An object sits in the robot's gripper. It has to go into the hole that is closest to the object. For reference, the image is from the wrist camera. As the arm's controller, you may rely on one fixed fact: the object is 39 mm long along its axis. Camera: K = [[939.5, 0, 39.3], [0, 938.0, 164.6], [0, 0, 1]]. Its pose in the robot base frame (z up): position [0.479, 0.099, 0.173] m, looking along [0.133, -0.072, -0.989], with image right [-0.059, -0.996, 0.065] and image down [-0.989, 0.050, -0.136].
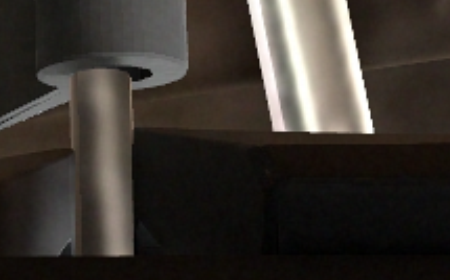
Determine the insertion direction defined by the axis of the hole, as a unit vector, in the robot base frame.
[1.00, -0.05, 0.00]

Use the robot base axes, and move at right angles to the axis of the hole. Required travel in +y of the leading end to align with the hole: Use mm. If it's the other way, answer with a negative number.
-2.7

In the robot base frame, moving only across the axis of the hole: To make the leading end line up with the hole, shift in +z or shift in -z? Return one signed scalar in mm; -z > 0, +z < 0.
+8.3

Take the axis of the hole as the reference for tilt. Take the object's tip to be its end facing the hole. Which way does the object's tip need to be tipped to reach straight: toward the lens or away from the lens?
Toward the lens, by 5°.

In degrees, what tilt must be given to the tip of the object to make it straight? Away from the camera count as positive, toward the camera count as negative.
-5°

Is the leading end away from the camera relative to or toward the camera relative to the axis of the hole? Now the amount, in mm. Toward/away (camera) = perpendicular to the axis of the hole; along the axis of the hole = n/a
8.6 mm toward

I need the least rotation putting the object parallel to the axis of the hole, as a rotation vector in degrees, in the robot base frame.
[0, -5, 0]
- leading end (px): (100, 77)
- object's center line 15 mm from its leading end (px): (103, 191)
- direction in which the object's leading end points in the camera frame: [-0.02, -0.98, 0.22]
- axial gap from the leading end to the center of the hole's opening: 2.3 mm
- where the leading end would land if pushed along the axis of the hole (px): (99, 60)
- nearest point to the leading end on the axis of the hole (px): (111, 91)
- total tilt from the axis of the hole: 5°
